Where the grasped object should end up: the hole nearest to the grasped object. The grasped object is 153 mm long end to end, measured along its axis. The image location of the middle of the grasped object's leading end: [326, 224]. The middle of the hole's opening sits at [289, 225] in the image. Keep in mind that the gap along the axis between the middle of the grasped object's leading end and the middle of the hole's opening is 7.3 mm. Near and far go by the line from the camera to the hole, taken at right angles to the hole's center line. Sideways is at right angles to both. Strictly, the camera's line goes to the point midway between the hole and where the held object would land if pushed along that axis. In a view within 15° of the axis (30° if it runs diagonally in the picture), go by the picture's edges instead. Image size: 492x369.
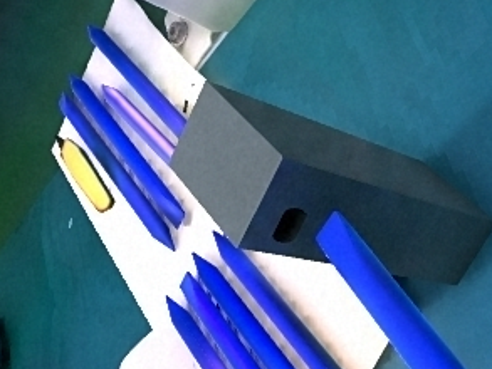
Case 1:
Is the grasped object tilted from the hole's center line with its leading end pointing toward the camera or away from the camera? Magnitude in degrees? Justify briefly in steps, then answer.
Leading end at [326, 224]
30 mm back along its center line: [399, 319]
If it were straight, that would be at [405, 305]
The difference has a component of 7.2 px away from the camera
At about 2.84 px/mm, that's 7.2 / 2.84 = 2.5 mm
Its back end leans asin(2.5 / 30) = 5° that way, so its leading end points toward the camera
Answer: toward, 5°
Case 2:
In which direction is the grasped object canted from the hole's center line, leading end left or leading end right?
right
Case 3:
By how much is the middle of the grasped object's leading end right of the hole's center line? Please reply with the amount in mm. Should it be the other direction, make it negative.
6.1
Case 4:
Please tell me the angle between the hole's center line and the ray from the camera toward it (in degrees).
45°
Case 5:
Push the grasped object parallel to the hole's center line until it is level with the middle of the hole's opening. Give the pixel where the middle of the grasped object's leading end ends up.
[309, 207]
